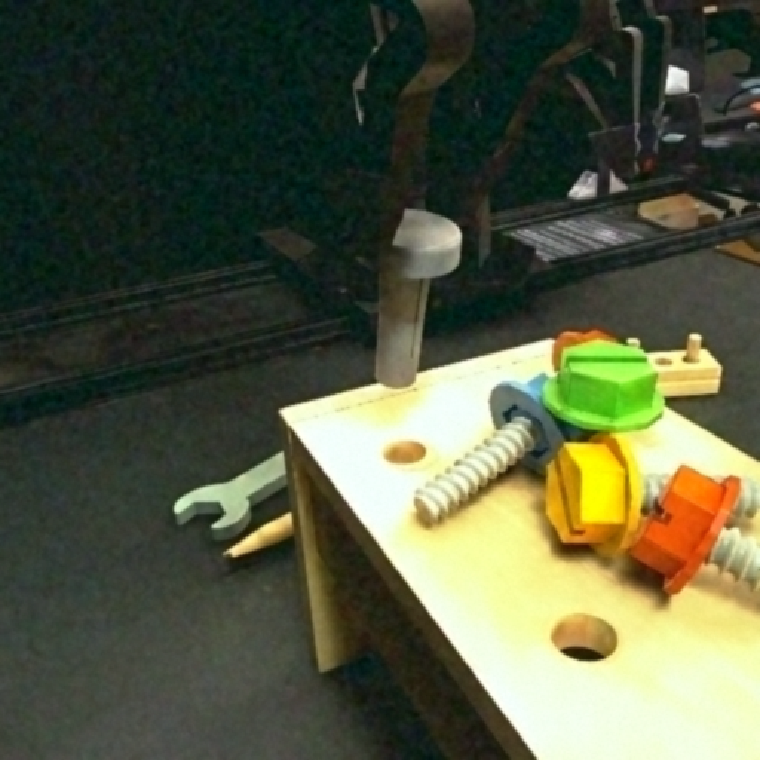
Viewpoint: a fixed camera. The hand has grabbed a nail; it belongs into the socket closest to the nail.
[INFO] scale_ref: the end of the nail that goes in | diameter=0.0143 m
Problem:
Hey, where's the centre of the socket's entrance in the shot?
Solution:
(404, 451)
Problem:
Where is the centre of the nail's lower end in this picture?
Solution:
(395, 378)
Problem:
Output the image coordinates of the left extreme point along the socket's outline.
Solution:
(381, 453)
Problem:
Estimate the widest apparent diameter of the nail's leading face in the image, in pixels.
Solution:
41
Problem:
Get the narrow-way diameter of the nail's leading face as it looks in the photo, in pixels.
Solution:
22
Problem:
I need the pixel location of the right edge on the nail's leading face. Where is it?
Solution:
(416, 379)
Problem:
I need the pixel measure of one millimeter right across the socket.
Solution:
2.9
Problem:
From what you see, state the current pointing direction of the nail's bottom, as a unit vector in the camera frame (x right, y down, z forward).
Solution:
[-0.07, 0.84, 0.54]
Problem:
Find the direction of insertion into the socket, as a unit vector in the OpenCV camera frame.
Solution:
[0.06, 0.89, 0.45]
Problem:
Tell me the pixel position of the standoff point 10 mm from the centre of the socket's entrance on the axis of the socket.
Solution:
(402, 426)
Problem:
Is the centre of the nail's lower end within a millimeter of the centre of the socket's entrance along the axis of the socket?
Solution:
no
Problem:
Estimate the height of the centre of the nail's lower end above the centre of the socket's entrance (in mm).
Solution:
23.0
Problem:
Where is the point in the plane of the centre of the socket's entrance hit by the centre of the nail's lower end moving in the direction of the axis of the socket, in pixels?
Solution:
(398, 435)
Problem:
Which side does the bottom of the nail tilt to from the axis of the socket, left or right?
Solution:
left
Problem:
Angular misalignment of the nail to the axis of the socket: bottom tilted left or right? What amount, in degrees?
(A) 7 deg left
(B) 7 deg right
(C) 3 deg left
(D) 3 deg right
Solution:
A
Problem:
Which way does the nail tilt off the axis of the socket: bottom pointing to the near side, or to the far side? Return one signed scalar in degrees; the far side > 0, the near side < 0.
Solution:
6
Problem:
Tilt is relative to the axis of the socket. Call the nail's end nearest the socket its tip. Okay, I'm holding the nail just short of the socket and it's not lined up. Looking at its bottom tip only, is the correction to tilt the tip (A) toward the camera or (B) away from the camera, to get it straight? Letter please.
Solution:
A
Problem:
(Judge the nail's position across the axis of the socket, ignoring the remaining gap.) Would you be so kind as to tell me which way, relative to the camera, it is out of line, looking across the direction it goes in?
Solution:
Away from the camera
